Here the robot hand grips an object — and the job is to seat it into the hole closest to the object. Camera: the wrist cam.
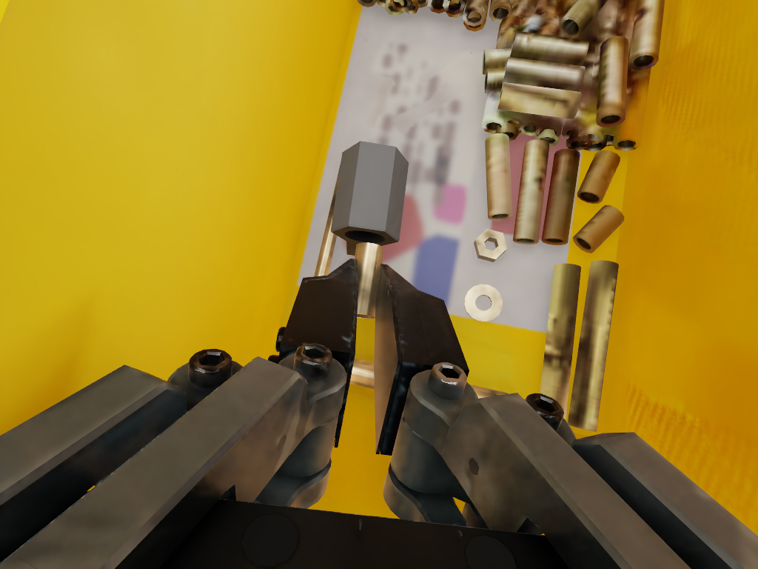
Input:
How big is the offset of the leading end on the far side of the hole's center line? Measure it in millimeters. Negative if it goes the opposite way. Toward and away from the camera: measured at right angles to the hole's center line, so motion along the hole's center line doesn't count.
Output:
-0.2

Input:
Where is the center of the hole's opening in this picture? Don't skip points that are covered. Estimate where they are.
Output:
(364, 237)

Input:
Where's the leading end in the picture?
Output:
(370, 247)

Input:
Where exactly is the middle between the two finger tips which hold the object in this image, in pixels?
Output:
(366, 268)

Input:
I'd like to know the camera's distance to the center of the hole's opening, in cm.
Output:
12.7 cm

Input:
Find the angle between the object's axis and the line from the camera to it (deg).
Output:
72.0 deg

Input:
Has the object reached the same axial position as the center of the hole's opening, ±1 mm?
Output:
No

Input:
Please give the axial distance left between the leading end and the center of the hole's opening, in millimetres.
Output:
3.0 mm

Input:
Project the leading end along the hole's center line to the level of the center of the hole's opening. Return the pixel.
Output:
(371, 237)

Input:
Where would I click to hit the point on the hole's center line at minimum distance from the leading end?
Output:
(363, 246)
